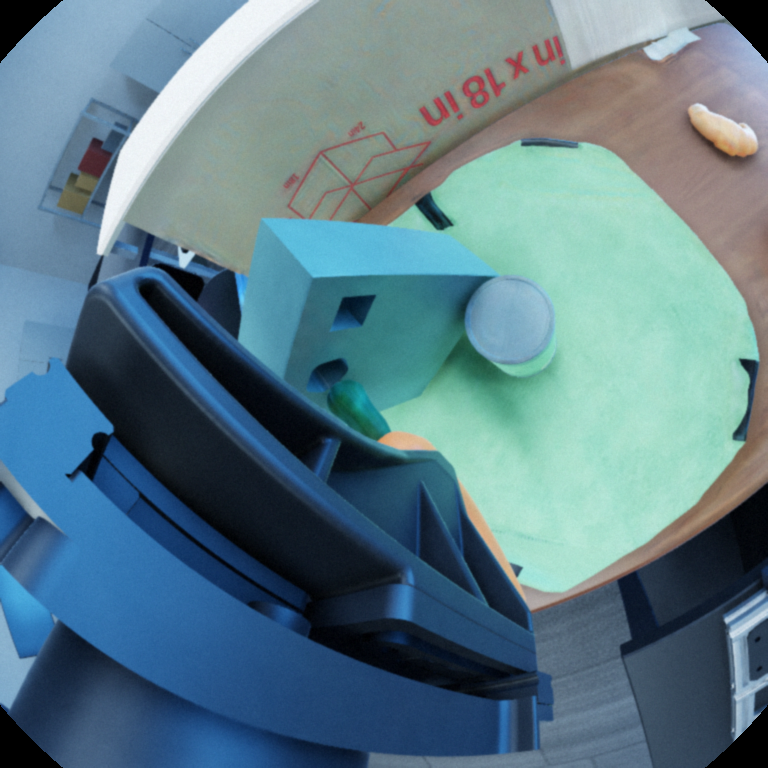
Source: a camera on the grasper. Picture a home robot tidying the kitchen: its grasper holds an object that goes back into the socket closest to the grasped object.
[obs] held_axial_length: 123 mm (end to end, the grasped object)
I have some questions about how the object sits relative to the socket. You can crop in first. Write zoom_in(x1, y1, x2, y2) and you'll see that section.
zoom_in(280, 310, 430, 460)
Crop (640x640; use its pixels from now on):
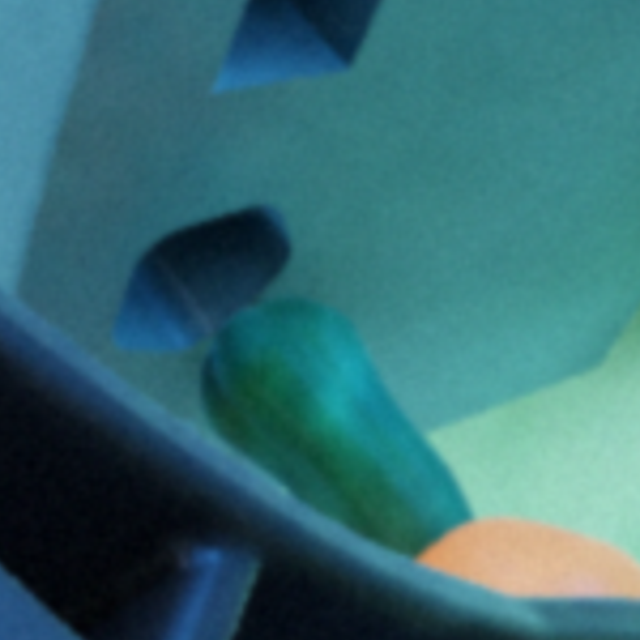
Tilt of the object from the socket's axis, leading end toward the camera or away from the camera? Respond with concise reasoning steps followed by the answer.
If it were straight, the object would be seen about 63° from end-on
It's seen about 68° from end-on
Its tail end leans 68 - 63 = 5° away from the camera, so its leading end points toward the camera
Final answer: Toward
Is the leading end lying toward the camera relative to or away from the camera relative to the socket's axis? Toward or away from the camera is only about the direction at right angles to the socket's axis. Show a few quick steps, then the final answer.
Leading end at (241, 327), socket at (202, 280)
Gap along the axis ≈ 3.2 mm
Pushed straight in, it lands at (224, 305)
Its miss has a component of 32.8 px away from the camera
Scale that way ≈ 4.89 px/mm
Offset = 32.8 / 4.89 = 6.7 mm
Final answer: Away
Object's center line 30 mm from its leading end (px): (428, 556)
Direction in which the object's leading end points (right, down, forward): [-0.63, -0.72, 0.29]
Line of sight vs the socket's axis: 60°
